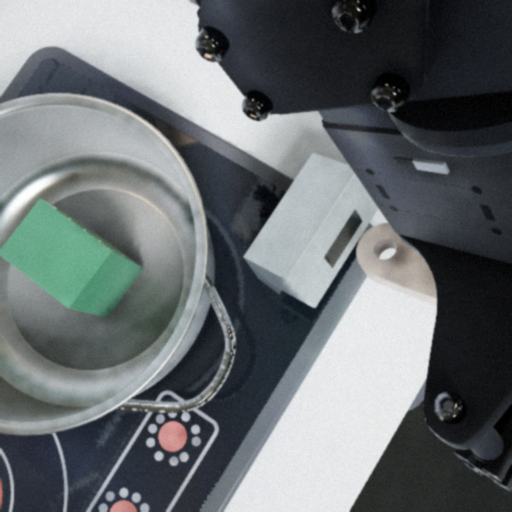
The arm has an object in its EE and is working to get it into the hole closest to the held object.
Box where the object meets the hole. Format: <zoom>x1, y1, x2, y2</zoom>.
<zoom>320, 160, 470, 310</zoom>
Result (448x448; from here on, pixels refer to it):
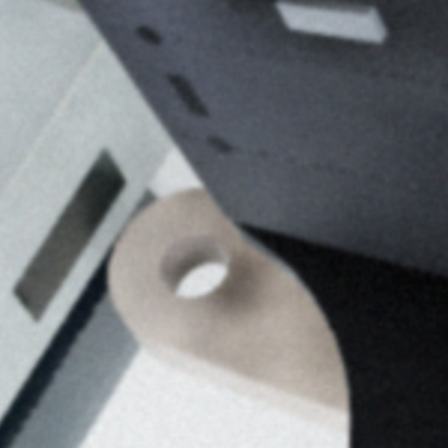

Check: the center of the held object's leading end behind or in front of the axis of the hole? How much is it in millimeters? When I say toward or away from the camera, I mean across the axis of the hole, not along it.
In front, 1.8 mm

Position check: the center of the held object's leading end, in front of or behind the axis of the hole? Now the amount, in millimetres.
In front, 1.8 mm

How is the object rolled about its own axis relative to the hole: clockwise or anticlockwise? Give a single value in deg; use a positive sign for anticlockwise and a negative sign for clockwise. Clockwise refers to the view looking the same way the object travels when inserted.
0

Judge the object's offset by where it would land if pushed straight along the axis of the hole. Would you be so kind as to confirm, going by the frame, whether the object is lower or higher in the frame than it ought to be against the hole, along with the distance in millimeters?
Higher, 1.3 mm

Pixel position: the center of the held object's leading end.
(129, 248)

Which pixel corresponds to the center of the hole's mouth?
(70, 235)

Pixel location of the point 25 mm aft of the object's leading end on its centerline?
(328, 334)

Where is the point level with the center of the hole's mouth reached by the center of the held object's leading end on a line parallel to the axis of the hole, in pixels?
(68, 222)

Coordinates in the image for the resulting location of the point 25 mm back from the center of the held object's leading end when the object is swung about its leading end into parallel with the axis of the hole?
(326, 334)
